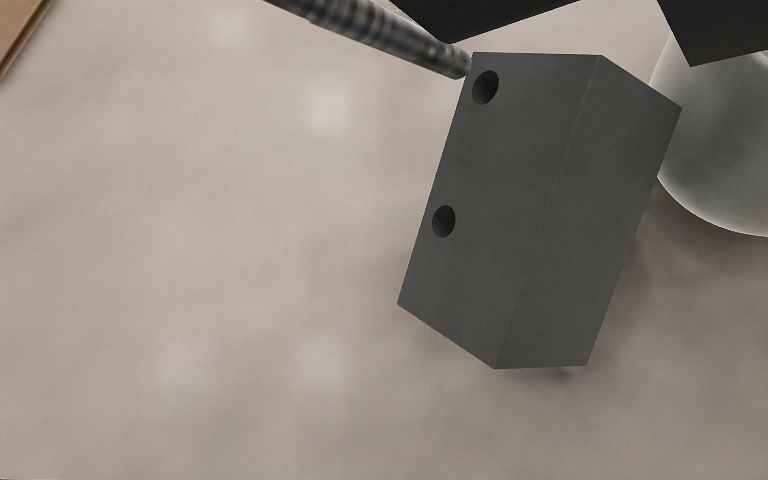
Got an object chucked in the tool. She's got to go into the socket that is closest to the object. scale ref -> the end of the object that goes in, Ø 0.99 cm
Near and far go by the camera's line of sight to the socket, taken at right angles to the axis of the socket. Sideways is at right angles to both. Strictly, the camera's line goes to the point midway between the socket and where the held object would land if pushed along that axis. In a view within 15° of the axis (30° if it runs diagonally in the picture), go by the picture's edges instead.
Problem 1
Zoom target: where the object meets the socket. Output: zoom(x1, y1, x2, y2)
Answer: zoom(350, 0, 540, 190)
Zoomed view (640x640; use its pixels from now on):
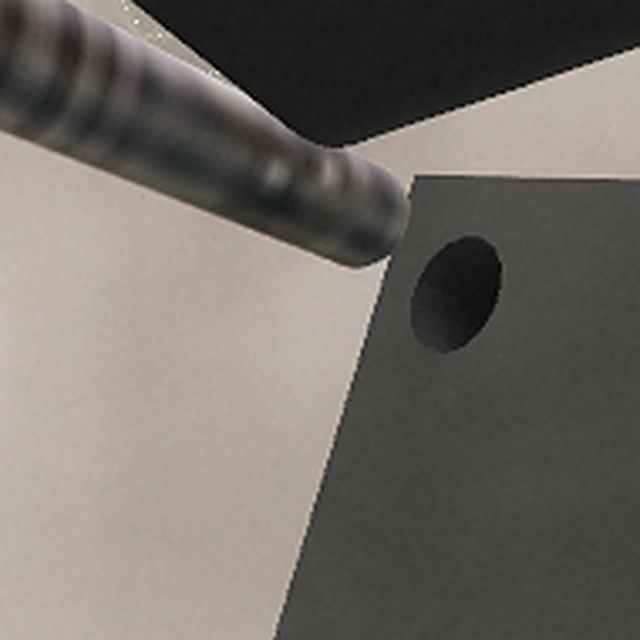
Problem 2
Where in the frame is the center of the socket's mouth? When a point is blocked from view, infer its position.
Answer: [454, 295]
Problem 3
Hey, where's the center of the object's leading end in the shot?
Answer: [380, 224]
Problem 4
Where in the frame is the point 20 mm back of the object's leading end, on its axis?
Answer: [199, 142]
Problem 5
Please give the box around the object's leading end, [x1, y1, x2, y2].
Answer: [346, 175, 416, 273]
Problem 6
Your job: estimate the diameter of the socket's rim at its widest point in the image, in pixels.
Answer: 126
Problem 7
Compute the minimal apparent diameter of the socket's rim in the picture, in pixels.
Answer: 81
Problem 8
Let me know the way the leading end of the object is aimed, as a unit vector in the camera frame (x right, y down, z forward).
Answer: [0.80, 0.13, 0.58]
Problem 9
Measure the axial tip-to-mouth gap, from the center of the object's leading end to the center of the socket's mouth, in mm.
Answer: 11.4
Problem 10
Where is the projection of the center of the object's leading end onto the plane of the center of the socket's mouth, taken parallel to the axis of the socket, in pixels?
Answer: [468, 266]
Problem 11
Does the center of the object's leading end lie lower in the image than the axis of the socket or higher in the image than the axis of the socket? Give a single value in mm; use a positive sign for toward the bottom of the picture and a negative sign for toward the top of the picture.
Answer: -2.7
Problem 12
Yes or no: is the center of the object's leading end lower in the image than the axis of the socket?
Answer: No
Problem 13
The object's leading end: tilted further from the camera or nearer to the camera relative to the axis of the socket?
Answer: Nearer
